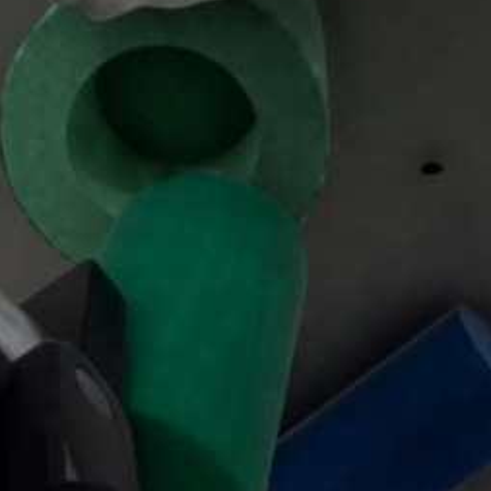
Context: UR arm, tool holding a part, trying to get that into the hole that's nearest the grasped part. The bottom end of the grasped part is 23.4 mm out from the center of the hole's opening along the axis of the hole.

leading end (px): (205, 266)
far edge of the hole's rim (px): (142, 228)
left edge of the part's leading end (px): (107, 239)
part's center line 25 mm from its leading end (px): (176, 354)
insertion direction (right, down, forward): [0.08, -0.40, 0.91]
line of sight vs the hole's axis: 18.4°
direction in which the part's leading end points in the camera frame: [0.16, -0.45, 0.88]
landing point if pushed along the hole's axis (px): (215, 208)
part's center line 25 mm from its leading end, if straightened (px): (192, 343)

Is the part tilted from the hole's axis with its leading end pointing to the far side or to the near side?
near side

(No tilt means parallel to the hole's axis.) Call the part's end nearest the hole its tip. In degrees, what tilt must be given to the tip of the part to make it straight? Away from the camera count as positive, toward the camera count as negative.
+4.6°

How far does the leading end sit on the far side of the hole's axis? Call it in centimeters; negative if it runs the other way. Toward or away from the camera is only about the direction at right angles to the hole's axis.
0.9

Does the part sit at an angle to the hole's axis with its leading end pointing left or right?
right
